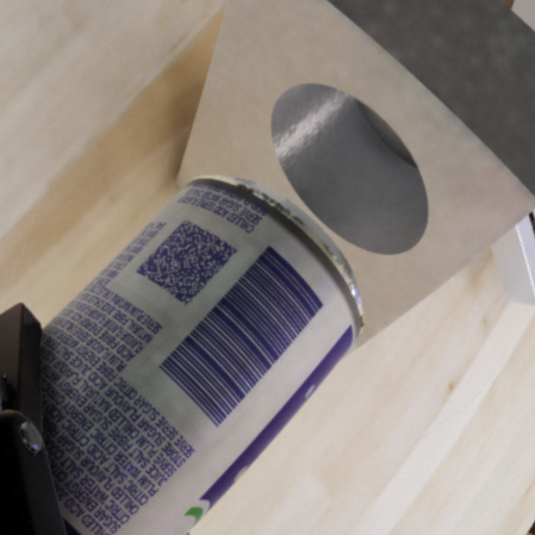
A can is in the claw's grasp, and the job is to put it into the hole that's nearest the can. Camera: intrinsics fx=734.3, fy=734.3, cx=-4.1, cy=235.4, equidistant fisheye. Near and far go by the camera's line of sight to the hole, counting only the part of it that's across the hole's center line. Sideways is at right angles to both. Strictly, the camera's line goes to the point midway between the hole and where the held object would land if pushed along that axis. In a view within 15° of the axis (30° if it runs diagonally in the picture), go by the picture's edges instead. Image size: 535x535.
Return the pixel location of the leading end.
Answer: x=283, y=248
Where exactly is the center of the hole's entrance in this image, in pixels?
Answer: x=345, y=172
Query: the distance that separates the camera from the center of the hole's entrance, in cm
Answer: 20.2 cm
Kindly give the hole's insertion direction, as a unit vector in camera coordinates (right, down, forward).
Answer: [0.79, -0.58, 0.19]
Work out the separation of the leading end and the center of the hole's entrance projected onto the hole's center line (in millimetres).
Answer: 36.1 mm
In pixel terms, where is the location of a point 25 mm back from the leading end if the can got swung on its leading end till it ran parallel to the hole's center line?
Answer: x=207, y=316
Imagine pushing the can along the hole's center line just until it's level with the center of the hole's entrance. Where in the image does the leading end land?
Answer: x=373, y=163
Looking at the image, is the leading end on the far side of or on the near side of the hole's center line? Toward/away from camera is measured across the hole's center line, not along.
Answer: Near side
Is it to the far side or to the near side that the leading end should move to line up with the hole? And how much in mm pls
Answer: Far side, 12.0 mm
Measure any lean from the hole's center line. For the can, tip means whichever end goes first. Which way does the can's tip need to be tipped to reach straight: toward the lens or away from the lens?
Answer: Away from the lens, by 4°.
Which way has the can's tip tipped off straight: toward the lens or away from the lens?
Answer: Toward the lens, by 4°.
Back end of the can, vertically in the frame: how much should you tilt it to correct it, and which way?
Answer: 6°, up
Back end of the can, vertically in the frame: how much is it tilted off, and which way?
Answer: 6°, down
